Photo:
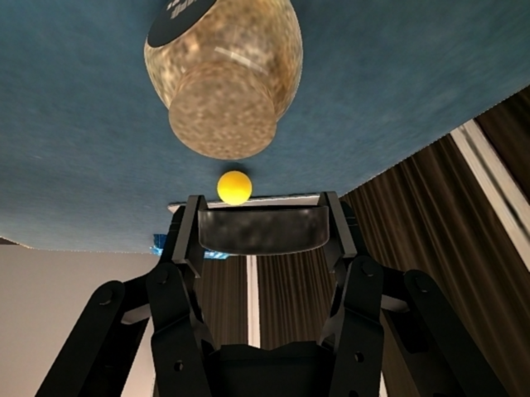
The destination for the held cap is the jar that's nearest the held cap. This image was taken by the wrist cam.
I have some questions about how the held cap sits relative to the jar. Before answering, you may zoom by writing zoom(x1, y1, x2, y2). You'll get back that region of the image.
zoom(110, 0, 370, 260)
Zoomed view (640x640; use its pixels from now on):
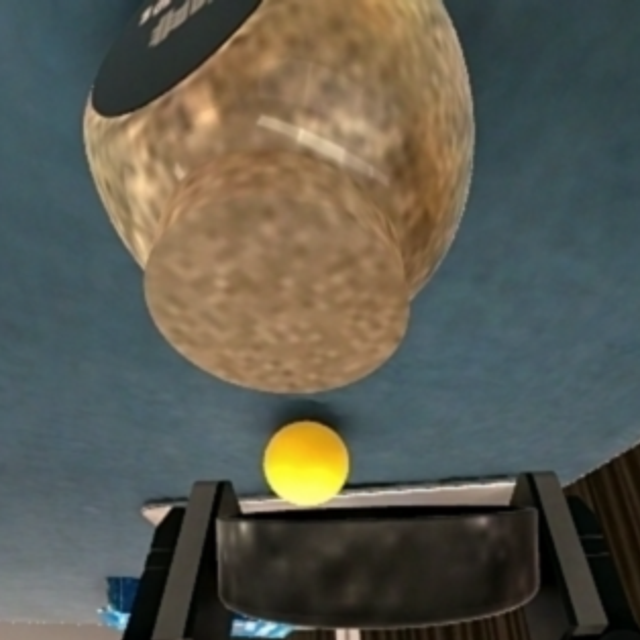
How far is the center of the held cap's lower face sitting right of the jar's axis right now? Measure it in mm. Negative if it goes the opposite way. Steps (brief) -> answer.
Leading end at [377, 510], jar at [282, 317]
Gap along the axis ≈ 38.4 mm
Pushed straight on, it lands at [369, 365]
Its miss has a component of 86.1 px right
Scale that way ≈ 4.41 px/mm
Offset = 86.1 / 4.41 = 19.5 mm
So: 19.5
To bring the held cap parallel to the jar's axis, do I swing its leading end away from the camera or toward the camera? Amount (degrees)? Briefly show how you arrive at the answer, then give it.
If it were straight, the held cap would be seen about 67° from end-on
It's seen about 92° from end-on
Its rear end leans 92 - 67 = 25° away from the camera, so its leading end points toward the camera
So: 25° away
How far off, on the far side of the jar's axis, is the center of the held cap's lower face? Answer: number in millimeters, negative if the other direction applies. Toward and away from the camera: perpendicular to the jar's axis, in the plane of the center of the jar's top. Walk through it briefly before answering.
Leading end at [377, 510], jar at [282, 317]
Gap along the axis ≈ 38.4 mm
Pushed straight on, it lands at [369, 365]
Its miss has a component of 46.8 px away from the camera
Scale that way ≈ 3.03 px/mm
Offset = 46.8 / 3.03 = 15.4 mm
So: 15.4
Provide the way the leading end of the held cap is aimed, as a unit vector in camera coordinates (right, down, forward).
[-0.03, -1.00, 0.00]
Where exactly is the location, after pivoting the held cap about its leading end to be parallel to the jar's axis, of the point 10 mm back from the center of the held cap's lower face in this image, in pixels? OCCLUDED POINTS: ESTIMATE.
[379, 556]
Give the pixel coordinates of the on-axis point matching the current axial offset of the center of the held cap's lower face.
[275, 478]
